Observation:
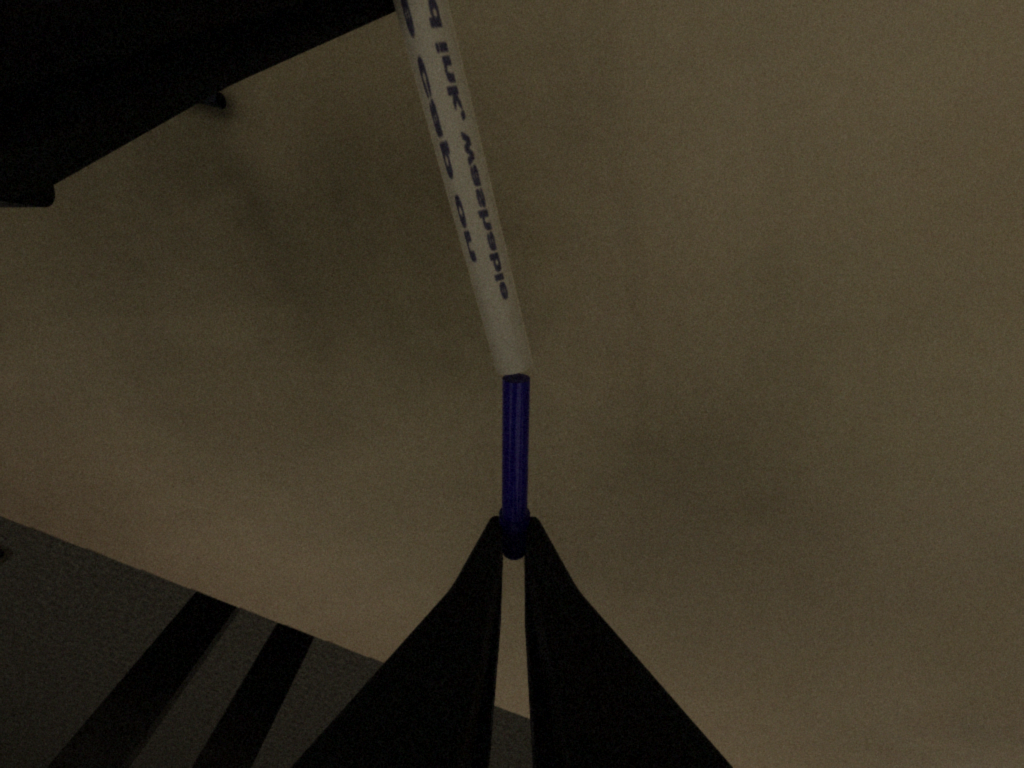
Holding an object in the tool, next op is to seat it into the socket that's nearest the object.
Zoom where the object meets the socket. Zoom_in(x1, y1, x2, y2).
zoom_in(410, 300, 610, 500)
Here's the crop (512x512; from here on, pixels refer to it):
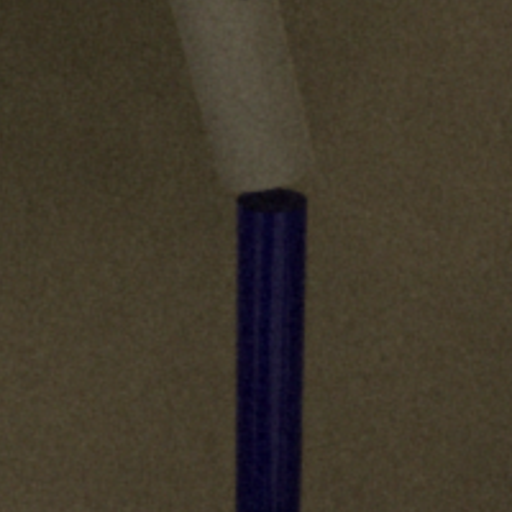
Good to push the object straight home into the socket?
Not yet. Swing the object's tail end 14° to the right, pivoting on its leading end. Move the object 1.5 mm away from the viewer. Then push it straight in.
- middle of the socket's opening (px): (268, 171)
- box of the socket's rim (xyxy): [229, 154, 307, 188]
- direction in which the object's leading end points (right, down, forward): [0.01, -0.93, -0.38]
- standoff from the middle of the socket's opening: 2.0 mm
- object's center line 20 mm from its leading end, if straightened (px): (321, 393)
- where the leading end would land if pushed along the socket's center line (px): (266, 178)
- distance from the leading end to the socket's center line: 1.6 mm
